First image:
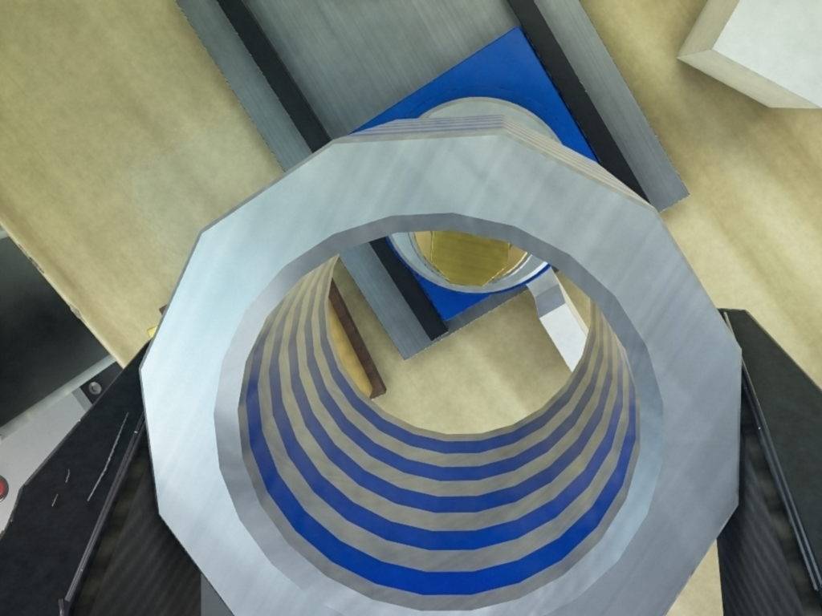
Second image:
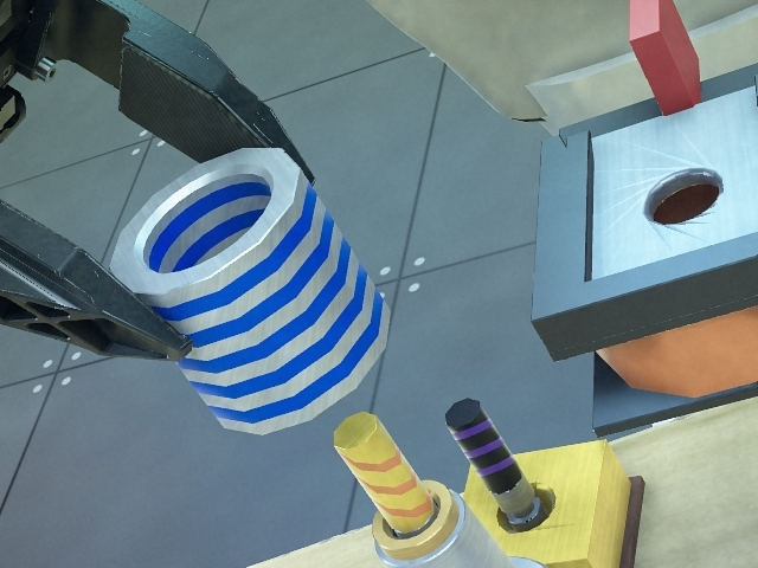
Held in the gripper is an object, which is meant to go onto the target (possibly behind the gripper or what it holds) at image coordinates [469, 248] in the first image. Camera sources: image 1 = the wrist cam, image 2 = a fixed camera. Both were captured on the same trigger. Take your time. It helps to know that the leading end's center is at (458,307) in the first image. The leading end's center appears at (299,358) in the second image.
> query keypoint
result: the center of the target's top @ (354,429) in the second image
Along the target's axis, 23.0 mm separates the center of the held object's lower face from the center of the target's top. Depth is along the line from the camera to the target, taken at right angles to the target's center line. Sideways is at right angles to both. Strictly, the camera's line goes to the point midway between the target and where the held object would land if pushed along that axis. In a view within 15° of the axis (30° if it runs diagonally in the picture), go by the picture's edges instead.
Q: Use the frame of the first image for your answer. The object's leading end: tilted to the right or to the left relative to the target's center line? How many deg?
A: 0.6 degrees right

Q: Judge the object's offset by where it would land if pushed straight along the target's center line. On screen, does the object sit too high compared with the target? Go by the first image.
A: No

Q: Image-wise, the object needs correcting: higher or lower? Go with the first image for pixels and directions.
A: Higher

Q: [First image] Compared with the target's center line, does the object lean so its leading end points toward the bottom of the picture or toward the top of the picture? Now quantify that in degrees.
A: 0.7 degrees up

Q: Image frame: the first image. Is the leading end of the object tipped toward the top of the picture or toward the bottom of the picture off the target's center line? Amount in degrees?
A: 0.7 degrees up

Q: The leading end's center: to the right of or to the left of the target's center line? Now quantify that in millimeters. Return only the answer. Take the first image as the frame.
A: 0.9 mm left

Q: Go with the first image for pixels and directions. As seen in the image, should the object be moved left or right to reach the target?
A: Right

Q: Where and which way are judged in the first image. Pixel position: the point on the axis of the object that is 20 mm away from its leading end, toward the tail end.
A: (450,352)

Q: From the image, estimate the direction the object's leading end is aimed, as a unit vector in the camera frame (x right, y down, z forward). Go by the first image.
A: [0.09, -0.23, 0.97]

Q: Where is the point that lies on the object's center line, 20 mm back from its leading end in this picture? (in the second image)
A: (257,296)

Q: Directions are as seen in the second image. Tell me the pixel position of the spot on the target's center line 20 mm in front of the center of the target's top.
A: (314,372)

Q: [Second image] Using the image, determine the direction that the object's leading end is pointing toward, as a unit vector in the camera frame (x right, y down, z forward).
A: [0.45, 0.71, 0.54]

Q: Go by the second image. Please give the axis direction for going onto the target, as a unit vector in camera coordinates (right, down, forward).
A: [0.45, 0.70, 0.55]

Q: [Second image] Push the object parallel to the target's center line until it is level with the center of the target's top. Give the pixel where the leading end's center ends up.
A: (345,424)

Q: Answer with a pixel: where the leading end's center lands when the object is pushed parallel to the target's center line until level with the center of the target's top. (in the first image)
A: (463,274)

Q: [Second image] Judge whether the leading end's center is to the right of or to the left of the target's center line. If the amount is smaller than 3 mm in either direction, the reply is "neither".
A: neither

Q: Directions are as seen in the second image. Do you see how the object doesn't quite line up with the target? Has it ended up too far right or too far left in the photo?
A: It's ended up too far left.
